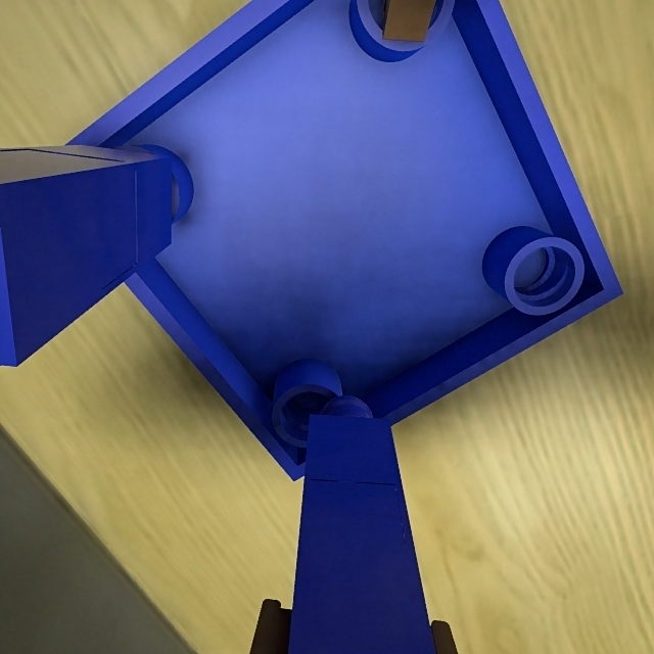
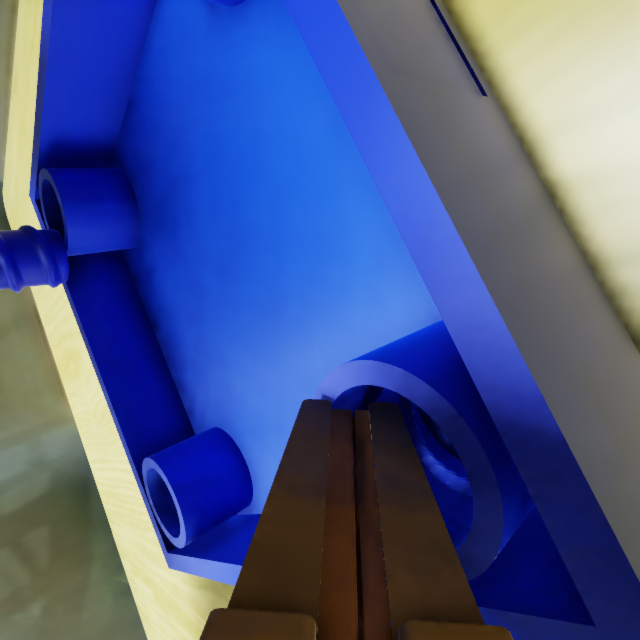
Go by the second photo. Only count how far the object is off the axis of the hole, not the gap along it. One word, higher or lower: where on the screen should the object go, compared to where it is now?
higher

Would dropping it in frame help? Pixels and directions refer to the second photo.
No

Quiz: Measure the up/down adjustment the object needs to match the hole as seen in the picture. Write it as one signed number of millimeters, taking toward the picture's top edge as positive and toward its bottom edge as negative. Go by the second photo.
+15.7 mm

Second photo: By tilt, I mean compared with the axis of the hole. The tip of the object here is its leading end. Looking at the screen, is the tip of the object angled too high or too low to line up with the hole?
Too low

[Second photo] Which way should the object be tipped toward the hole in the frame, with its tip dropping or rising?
rising
